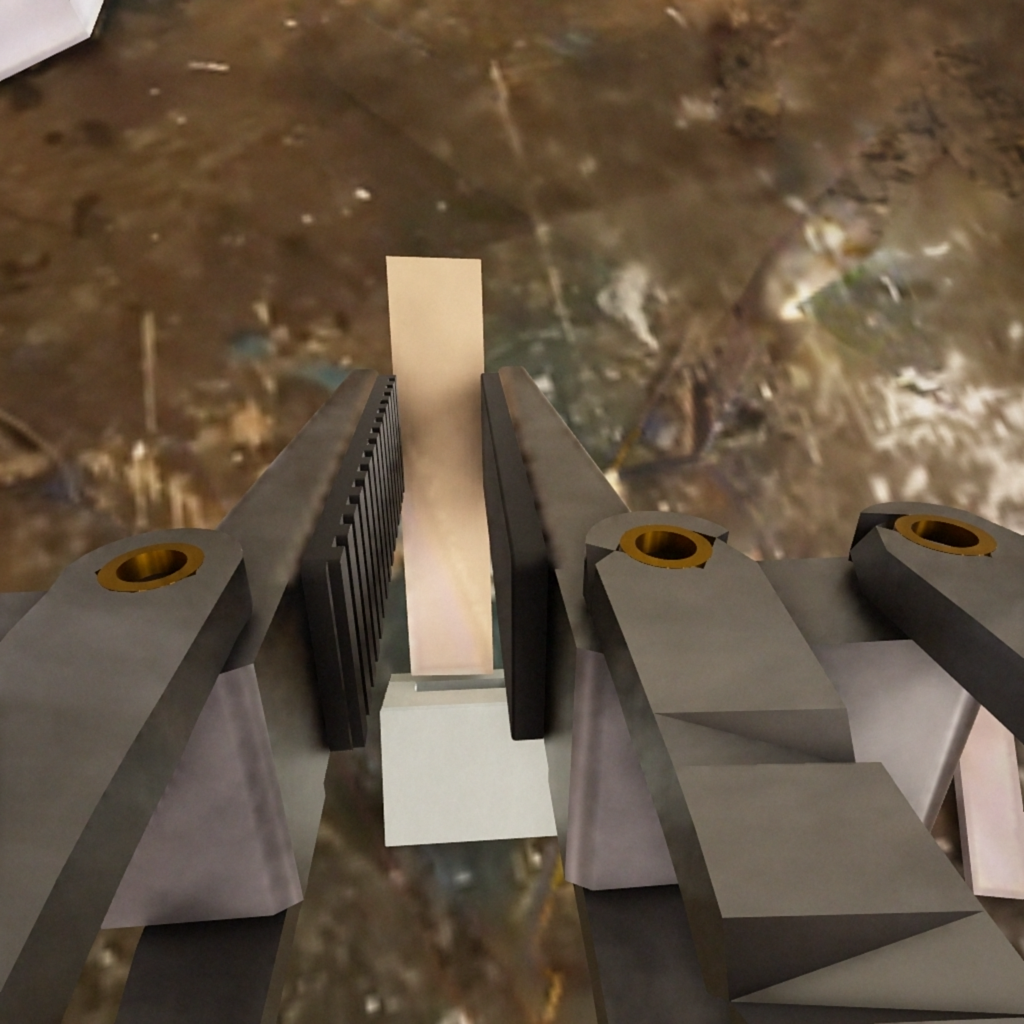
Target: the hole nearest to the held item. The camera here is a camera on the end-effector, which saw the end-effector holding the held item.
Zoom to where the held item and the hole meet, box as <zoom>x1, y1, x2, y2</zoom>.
<zoom>280, 410, 680, 810</zoom>
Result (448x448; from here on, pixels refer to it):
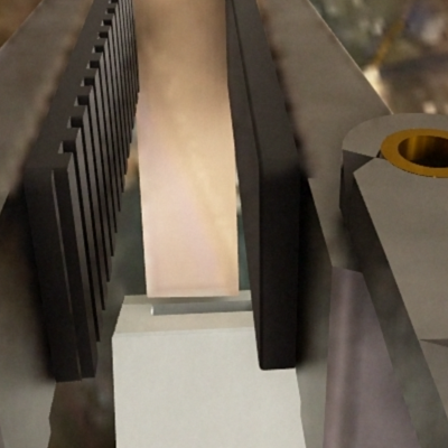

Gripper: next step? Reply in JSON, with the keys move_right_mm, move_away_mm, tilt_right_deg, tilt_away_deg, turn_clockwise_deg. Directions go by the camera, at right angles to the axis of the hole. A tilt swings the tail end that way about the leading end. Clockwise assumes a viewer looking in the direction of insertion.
{"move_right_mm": 1.9, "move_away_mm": -1.9, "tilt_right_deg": 1, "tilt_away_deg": 3, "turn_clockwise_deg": -2}

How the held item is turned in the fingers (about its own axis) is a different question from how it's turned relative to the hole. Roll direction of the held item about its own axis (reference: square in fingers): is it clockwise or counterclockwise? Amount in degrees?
Clockwise, 2°

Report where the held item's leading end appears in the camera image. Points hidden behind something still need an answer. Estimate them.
[193, 294]

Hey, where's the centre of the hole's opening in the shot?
[205, 307]

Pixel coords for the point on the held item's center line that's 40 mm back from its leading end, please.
[184, 55]

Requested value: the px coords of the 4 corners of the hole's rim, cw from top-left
[152, 304], [256, 299], [259, 310], [150, 315]

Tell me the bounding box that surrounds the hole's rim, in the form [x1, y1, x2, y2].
[150, 299, 259, 315]

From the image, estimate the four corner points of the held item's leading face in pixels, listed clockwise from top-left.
[149, 292], [238, 289], [238, 295], [147, 299]

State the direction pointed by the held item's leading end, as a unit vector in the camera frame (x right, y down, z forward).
[0.02, 0.98, 0.17]

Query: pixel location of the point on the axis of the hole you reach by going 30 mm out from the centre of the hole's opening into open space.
[200, 127]

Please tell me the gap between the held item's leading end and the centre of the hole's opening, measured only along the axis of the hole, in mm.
1.7 mm

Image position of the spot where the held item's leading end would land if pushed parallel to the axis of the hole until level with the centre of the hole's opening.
[193, 304]
